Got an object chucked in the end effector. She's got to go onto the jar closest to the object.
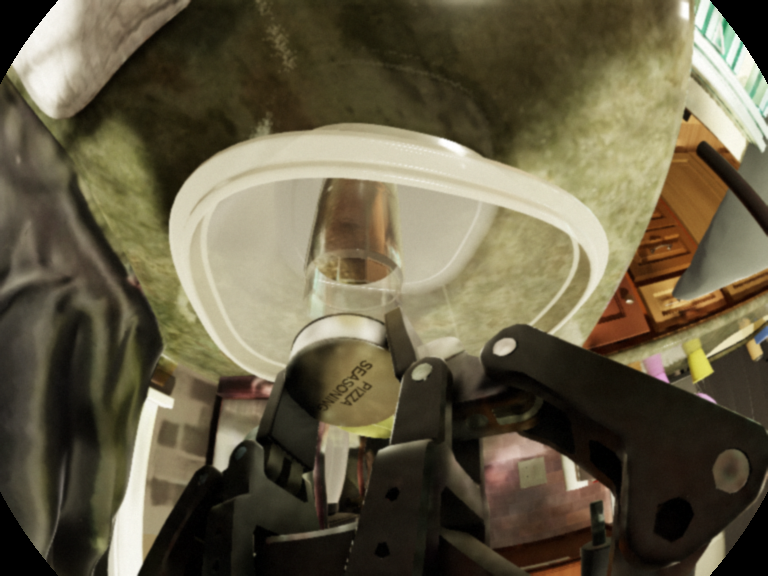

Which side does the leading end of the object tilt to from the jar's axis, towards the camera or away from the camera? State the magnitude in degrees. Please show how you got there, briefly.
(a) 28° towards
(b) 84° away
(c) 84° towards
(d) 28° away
If it were straight, the object would be seen about 68° from end-on
It's seen about 40° from end-on
Its rear end leans 68 - 40 = 28° towards the camera, so its leading end points away from the camera
=> d

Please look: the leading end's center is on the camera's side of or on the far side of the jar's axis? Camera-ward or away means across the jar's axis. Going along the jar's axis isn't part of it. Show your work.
Leading end at (349, 362), jar at (352, 310)
Gap along the axis ≈ 17.3 mm
Pushed straight on, it lands at (350, 323)
Its miss has a component of 13.0 px away from the camera
Scale that way ≈ 1.32 px/mm
Offset = 13.0 / 1.32 = 9.8 mm
=> Far side

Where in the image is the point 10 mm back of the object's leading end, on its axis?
(348, 380)

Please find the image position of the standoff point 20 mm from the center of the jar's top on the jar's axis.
(350, 359)

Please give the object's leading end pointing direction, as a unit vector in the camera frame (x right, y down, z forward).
[-0.06, -0.43, 0.90]

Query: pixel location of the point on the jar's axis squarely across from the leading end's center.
(350, 352)

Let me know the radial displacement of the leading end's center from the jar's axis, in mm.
9.9 mm
